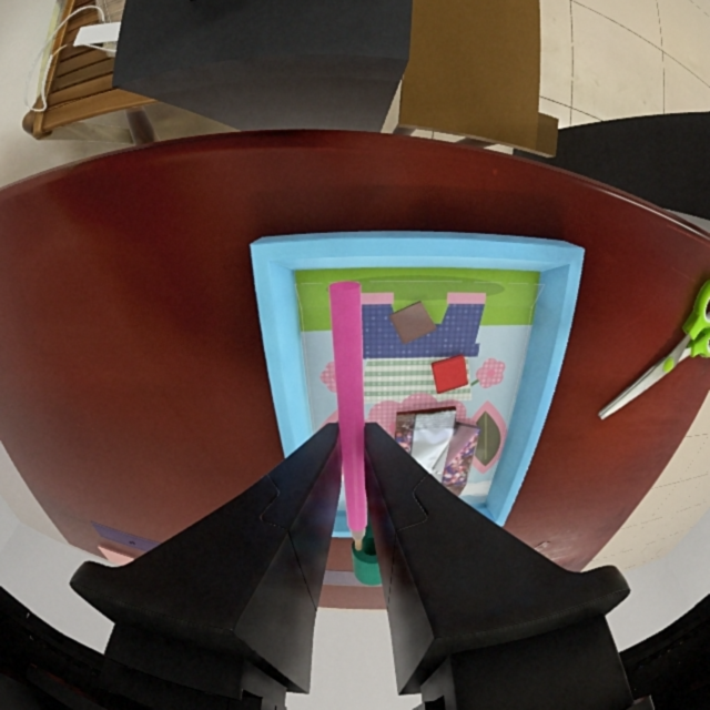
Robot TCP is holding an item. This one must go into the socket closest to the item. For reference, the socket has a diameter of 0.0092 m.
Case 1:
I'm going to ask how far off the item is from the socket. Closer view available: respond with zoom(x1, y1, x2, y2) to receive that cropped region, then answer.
zoom(310, 480, 430, 600)
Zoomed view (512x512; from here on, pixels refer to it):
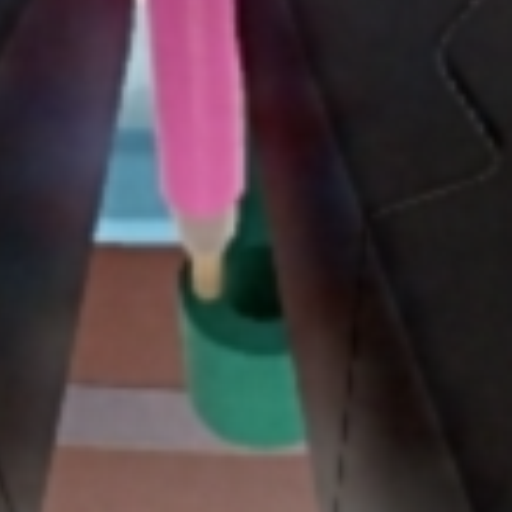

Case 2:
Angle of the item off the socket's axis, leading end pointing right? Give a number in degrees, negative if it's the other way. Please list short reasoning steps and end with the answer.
Leading end at (208, 288)
30 mm back along its center line: (198, 111)
If it were straight, that would be at (198, 109)
The difference has a component of 0.2 px right
At about 12.06 px/mm, that's 0.2 / 12.06 = 0.0 mm
Its tail end leans asin(0.0 / 30) = 0° that way
Final answer: 0

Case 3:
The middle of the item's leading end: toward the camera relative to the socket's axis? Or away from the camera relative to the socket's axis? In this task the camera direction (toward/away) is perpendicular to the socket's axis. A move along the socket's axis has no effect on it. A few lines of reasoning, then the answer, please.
Leading end at (208, 288), socket at (266, 282)
Gap along the axis ≈ 0.7 mm
Pushed straight in, it lands at (208, 292)
Its miss has a component of 7.9 px toward the camera
Scale that way ≈ 8.43 px/mm
Offset = 7.9 / 8.43 = 0.9 mm
Final answer: Toward
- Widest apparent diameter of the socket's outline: 94 px
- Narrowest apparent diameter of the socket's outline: 77 px
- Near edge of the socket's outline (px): (268, 321)
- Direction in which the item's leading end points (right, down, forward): [0.04, 0.88, 0.47]
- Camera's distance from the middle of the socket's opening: 15.1 cm
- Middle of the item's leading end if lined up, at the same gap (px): (266, 278)
